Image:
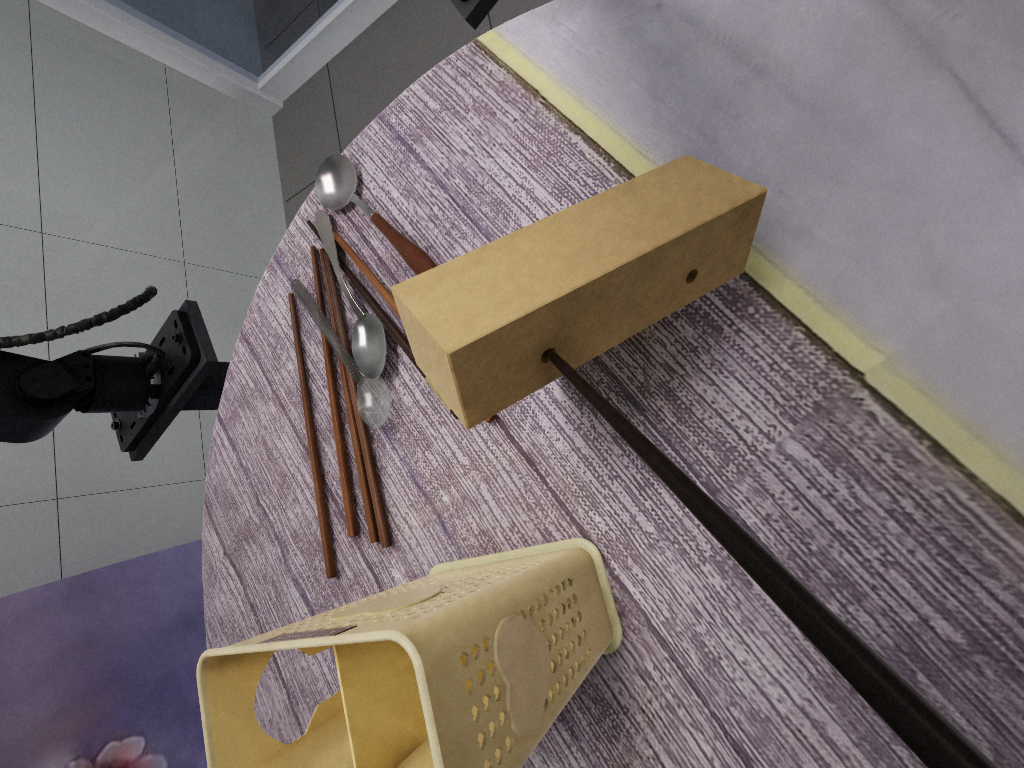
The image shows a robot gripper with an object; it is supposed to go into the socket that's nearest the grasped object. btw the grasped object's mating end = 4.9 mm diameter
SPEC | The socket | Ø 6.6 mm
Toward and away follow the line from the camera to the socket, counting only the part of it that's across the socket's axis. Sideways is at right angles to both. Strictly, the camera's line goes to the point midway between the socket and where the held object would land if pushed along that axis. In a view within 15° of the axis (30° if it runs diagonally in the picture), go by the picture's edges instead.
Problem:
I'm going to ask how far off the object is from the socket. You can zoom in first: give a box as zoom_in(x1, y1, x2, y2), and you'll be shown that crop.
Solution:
zoom_in(510, 310, 610, 410)
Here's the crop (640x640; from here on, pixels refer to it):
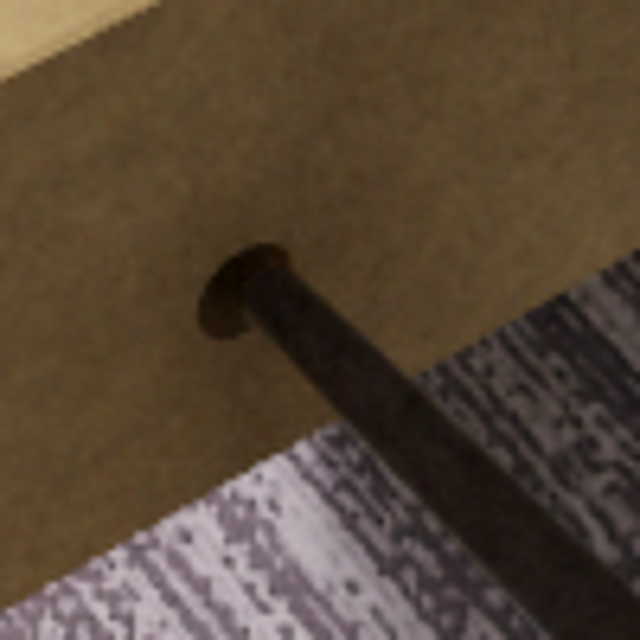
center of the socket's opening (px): (244, 291)
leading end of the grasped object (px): (266, 289)
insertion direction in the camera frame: [-0.55, -0.58, 0.60]
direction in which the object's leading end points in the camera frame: [-0.39, -0.50, 0.78]
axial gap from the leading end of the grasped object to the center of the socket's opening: 1.3 mm
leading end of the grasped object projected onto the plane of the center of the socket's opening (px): (253, 276)
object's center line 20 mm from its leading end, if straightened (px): (491, 498)
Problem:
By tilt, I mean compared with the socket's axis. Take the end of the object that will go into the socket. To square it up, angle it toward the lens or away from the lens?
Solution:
Toward the lens
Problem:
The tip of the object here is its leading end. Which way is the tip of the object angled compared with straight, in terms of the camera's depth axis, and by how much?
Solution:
Away from the camera, 14°
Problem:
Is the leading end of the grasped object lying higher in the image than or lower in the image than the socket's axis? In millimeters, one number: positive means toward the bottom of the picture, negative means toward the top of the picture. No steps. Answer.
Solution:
-1.0
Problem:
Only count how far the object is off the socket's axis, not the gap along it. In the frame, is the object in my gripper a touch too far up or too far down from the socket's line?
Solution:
up
